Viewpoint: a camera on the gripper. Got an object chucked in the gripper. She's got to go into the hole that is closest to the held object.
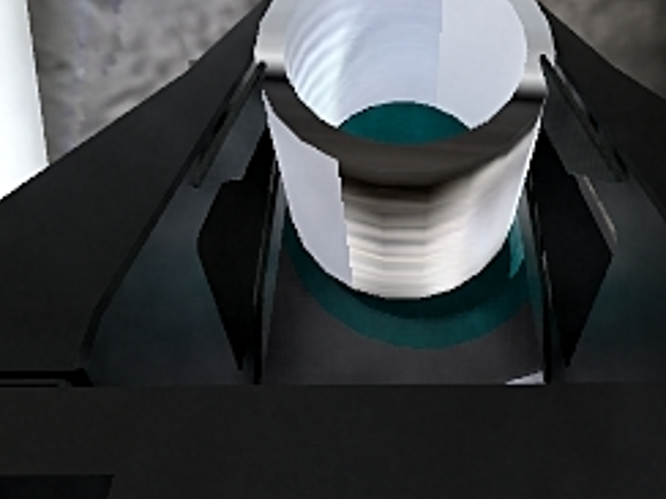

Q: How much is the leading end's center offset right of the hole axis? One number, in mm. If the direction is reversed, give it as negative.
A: -3.6

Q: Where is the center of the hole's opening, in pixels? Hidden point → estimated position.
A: [418, 195]

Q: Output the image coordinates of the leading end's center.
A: [402, 178]

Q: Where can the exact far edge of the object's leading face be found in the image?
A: [417, 86]

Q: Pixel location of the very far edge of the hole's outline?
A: [431, 100]

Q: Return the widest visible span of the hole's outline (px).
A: 233 px

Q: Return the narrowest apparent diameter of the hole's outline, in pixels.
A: 218 px

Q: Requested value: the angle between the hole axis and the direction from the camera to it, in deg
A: 26.8°

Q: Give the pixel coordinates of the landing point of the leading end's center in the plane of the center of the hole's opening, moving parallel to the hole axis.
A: [400, 194]
